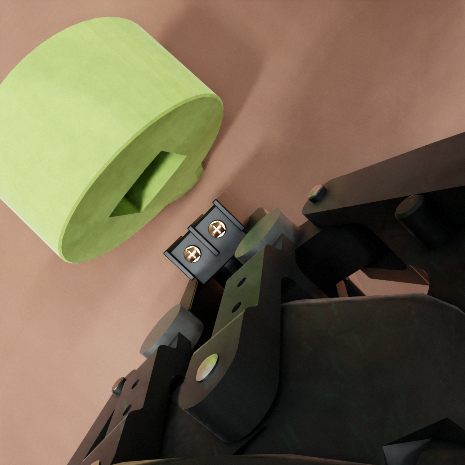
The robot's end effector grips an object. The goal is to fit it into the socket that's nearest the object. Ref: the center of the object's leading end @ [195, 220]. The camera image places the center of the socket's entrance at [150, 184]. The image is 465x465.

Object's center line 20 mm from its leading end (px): [234, 258]
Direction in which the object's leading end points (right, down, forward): [-0.72, -0.69, -0.08]
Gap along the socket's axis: 20 mm
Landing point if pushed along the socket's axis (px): [156, 184]
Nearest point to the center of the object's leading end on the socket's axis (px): [189, 222]
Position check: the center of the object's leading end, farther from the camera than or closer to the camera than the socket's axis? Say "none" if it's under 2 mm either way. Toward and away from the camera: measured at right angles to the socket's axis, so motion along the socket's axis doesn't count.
Farther
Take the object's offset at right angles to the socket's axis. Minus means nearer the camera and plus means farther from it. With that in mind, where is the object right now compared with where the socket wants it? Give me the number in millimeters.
+5 mm
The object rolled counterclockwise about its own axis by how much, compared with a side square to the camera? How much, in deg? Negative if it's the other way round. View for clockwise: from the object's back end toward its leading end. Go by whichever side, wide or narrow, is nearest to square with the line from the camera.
+15
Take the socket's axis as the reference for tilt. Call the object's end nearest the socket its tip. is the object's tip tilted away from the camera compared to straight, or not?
no
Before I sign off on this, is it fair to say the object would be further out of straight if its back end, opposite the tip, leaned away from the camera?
Yes
